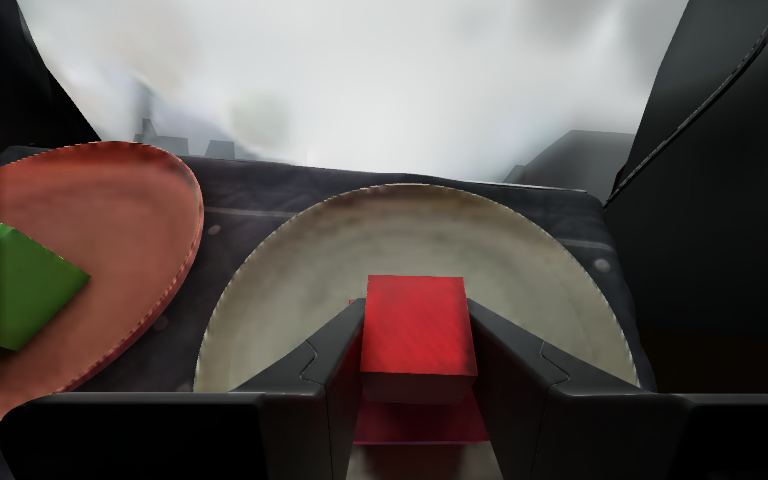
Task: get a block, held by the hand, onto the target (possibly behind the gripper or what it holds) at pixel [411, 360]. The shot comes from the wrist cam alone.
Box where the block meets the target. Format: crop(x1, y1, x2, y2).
crop(250, 180, 550, 480)
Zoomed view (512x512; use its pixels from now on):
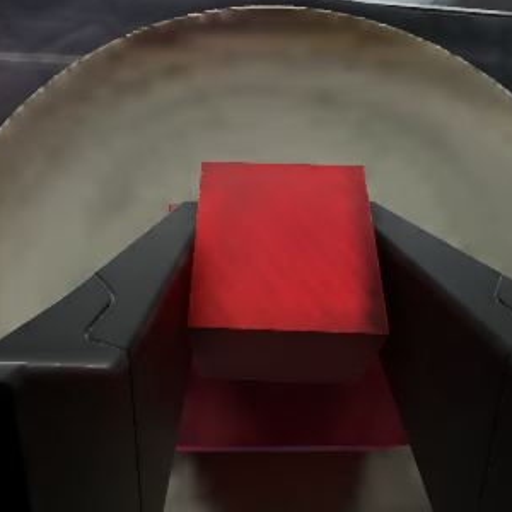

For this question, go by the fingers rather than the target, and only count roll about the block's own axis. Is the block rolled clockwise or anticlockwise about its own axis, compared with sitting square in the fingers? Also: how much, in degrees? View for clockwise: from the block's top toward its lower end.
clockwise, 2.1°
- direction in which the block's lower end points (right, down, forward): [0.01, 0.66, 0.75]

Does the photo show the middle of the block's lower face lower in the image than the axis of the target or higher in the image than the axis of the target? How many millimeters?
0 mm

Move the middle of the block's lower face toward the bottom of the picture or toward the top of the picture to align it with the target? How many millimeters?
0 mm
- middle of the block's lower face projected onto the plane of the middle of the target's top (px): (274, 309)

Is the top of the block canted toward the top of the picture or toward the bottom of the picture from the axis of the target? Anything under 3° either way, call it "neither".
up

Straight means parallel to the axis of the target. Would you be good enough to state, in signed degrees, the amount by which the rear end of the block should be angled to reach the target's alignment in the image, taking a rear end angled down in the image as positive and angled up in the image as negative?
+7.3°

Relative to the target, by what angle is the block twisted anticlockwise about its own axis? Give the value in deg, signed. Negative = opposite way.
-2.4
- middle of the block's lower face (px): (275, 304)

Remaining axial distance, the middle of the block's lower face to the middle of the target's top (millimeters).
Can't tell exactly from nearly end-on: roughly 1 to 15 mm. A look from the side would help.
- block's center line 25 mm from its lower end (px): (283, 250)
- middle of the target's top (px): (276, 308)
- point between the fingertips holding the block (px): (267, 226)
